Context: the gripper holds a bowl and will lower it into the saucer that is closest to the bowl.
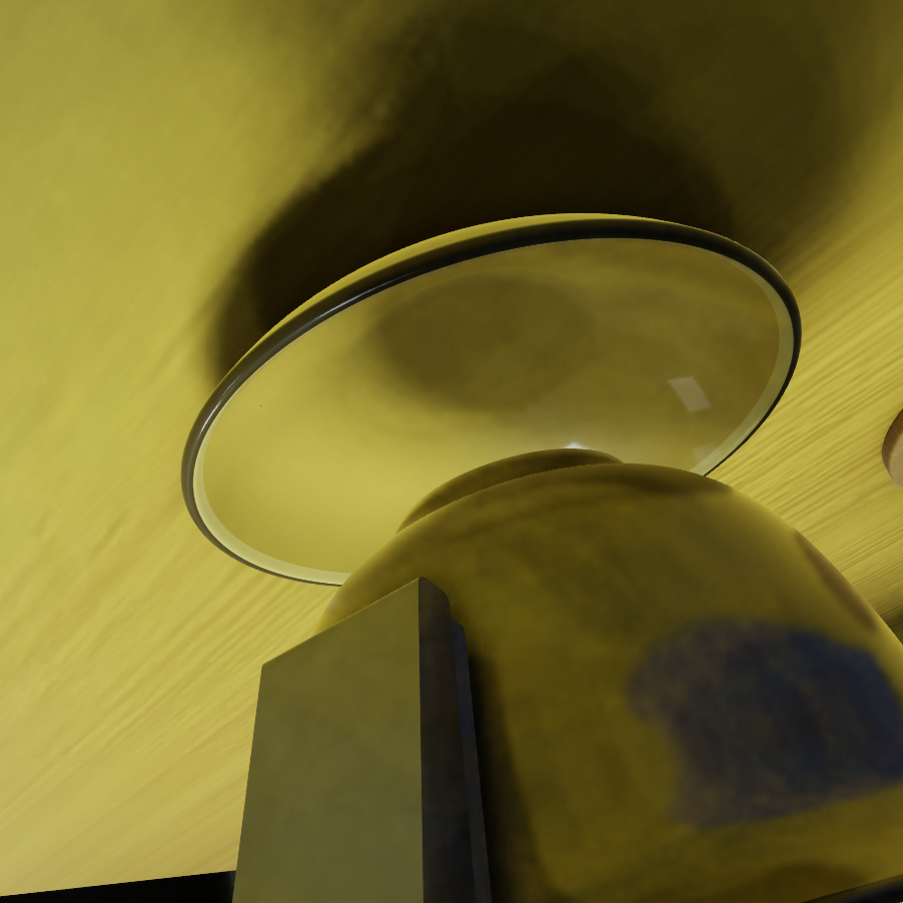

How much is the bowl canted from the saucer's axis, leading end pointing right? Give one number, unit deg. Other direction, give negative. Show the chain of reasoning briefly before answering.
Leading end at (512, 515)
30 mm back along its center line: (584, 738)
If it were straight, that would be at (582, 738)
The difference has a component of 1.8 px right
At about 8.5 px/mm, that's 1.8 / 8.5 = 0.2 mm
Its rear end leans asin(0.2 / 30) = 0° that way
Answer: 0
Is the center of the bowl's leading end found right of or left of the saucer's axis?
left
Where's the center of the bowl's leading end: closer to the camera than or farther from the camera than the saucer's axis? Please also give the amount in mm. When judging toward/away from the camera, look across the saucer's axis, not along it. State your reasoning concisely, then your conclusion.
Leading end at (512, 515), saucer at (501, 448)
Gap along the axis ≈ 16.8 mm
Pushed straight in, it lands at (480, 412)
Its miss has a component of 40.8 px closer to the camera
Scale that way ≈ 3.35 px/mm
Offset = 40.8 / 3.35 = 12.2 mm
Answer: closer, 12.2 mm
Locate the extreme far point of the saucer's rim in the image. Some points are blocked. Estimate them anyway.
(535, 556)
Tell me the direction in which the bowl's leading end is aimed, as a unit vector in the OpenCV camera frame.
[-0.24, -0.81, 0.53]
